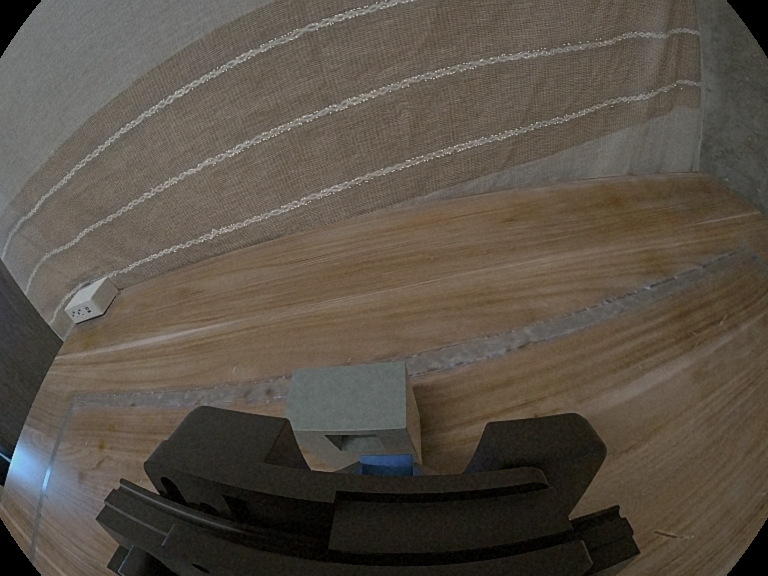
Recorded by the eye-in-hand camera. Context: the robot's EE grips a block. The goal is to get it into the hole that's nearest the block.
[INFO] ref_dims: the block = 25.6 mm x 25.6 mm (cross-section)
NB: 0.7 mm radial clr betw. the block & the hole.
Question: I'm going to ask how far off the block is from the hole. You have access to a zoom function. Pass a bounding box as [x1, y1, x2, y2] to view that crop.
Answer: [290, 360, 480, 550]
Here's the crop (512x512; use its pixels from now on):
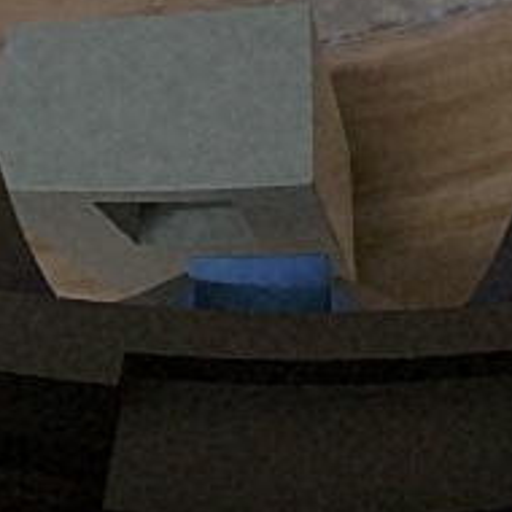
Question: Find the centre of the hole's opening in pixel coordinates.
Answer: (179, 225)
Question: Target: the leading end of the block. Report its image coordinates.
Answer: (269, 270)
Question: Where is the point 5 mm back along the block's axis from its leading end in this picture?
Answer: (268, 294)
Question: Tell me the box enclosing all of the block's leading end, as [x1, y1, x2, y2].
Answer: [188, 252, 341, 285]
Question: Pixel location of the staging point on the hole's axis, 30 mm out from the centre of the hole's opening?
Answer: (170, 368)
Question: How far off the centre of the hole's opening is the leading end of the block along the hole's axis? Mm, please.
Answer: 9.3 mm
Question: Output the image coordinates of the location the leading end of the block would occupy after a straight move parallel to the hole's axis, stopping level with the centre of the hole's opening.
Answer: (269, 227)
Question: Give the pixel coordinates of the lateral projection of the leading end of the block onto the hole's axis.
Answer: (176, 267)
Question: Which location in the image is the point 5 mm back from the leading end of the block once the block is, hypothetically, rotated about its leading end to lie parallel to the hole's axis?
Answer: (269, 294)
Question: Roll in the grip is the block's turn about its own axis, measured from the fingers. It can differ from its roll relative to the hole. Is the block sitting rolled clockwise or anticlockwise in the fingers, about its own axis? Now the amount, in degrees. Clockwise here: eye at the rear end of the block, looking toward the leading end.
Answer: anticlockwise, 10°
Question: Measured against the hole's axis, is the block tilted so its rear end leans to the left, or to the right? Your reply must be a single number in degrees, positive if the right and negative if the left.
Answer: 0
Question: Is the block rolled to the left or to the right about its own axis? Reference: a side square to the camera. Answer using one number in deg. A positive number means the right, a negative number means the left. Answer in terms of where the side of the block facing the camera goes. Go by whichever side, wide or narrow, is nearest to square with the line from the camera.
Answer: -9
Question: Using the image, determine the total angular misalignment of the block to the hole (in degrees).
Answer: 2°
